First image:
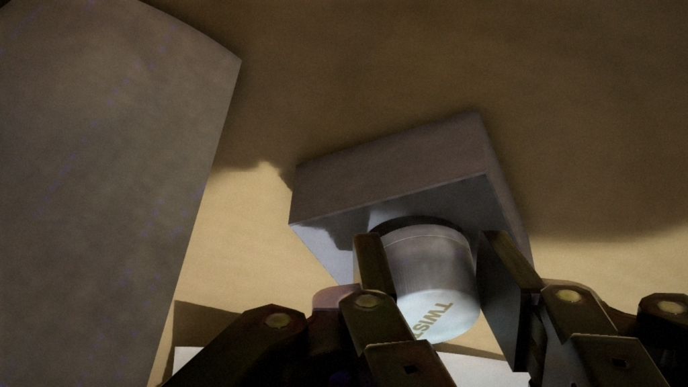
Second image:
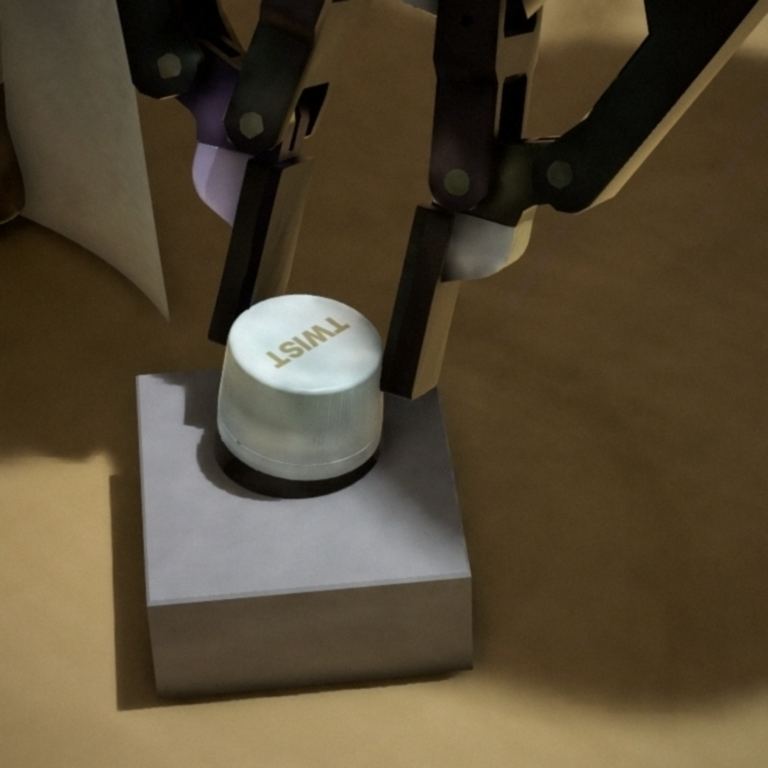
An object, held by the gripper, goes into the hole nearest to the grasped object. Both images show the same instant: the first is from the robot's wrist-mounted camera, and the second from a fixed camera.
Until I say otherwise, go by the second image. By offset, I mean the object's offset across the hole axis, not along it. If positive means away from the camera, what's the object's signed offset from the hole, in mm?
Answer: +0.7 mm
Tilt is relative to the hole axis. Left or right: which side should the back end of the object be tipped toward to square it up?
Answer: Left
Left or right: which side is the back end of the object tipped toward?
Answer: Right
